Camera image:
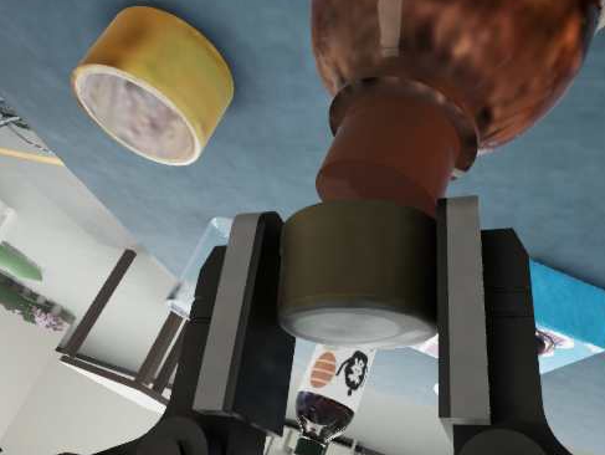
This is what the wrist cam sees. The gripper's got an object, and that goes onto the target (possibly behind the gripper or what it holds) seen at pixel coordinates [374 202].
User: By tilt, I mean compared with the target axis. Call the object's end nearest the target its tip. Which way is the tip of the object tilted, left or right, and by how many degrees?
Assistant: Left, 17 degrees
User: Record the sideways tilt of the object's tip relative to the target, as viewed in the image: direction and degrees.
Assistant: Left, 17°
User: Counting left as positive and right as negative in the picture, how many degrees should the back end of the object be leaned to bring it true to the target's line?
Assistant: 17°
